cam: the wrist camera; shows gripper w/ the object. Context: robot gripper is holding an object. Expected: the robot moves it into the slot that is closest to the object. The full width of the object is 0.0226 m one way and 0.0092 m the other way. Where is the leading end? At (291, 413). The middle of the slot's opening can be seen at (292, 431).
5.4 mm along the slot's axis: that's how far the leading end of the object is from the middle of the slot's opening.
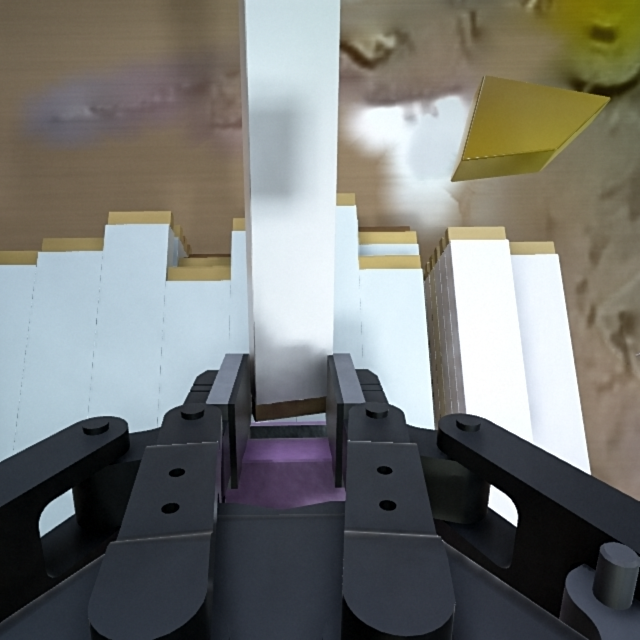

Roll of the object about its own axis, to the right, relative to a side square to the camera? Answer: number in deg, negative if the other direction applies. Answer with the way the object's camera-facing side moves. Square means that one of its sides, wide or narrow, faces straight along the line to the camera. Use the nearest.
14
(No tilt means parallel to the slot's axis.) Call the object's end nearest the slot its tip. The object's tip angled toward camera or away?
away
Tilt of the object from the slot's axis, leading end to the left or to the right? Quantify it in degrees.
1 deg left
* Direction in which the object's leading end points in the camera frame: [-0.01, 0.95, 0.31]
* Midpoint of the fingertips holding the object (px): (288, 393)
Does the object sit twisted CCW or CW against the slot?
It sits twisted 15° CCW.
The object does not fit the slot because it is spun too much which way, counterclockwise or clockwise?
counterclockwise
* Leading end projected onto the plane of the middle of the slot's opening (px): (291, 431)
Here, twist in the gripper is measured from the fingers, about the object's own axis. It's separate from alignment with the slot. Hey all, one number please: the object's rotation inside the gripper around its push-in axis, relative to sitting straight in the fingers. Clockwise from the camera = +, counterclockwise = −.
-14°
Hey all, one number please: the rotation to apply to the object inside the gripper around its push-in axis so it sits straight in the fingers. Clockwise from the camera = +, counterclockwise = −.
14°
